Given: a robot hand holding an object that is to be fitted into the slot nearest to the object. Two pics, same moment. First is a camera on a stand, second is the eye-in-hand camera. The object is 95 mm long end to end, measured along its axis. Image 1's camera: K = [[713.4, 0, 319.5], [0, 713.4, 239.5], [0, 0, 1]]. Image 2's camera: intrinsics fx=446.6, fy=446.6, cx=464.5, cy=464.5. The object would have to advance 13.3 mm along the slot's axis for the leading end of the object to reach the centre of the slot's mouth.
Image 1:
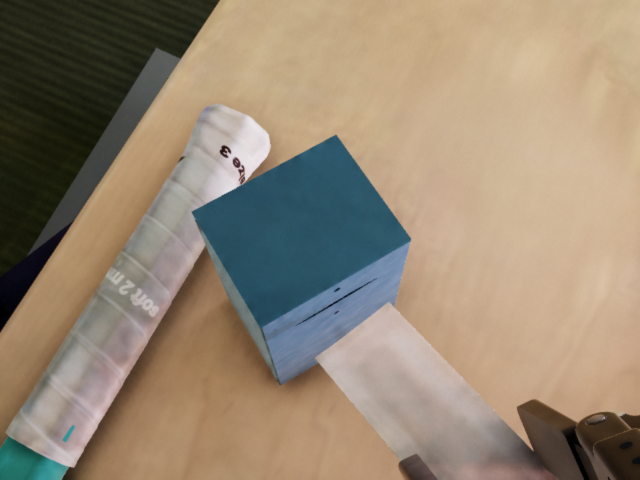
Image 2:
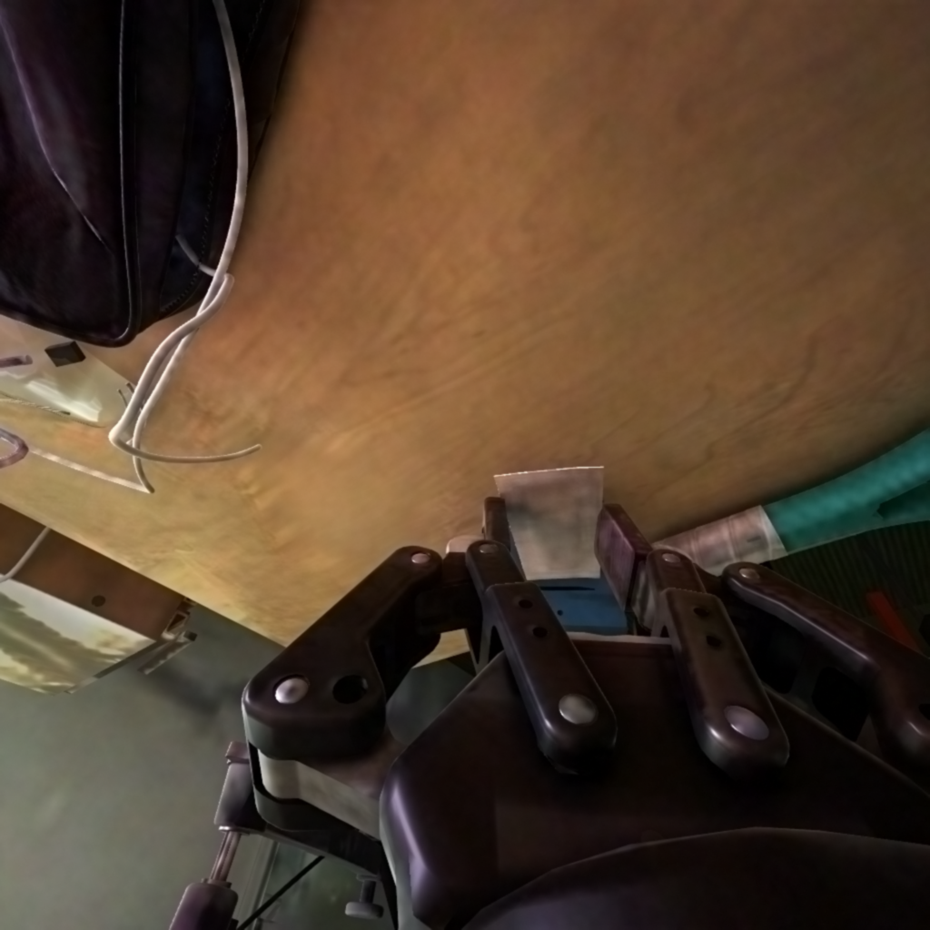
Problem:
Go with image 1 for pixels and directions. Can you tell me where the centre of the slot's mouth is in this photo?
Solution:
(336,301)

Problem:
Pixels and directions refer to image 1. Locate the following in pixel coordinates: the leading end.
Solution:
(352,329)

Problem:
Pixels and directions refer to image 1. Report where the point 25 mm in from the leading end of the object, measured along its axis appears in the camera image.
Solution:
(395,377)

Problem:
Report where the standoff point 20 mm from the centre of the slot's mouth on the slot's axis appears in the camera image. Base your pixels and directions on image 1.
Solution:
(364,344)

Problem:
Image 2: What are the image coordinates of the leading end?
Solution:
(562,578)

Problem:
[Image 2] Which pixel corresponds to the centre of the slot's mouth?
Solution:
(558,588)

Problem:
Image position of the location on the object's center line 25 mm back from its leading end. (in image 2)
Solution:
(559,558)

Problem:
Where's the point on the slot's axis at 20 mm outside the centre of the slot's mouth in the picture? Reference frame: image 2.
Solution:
(560,565)

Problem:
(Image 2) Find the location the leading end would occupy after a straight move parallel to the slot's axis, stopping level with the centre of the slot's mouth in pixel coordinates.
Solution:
(561,593)

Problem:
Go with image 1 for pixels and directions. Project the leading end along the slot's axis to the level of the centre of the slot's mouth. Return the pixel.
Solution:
(333,301)

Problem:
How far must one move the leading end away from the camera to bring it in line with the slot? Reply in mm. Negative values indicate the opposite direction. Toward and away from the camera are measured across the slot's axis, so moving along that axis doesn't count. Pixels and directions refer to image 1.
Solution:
+3.0

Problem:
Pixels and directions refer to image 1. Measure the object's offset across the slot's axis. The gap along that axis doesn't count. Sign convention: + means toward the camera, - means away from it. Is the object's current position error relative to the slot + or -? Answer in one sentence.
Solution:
The error is +.

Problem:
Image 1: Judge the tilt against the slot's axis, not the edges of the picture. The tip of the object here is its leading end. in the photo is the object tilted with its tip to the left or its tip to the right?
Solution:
left

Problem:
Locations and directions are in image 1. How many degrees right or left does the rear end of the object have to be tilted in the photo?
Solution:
8° left.

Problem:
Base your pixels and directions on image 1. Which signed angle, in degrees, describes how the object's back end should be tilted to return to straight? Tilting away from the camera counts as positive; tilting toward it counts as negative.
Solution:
+12°

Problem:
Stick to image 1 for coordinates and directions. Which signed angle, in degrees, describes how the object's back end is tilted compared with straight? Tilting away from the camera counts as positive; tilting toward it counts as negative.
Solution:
-12°
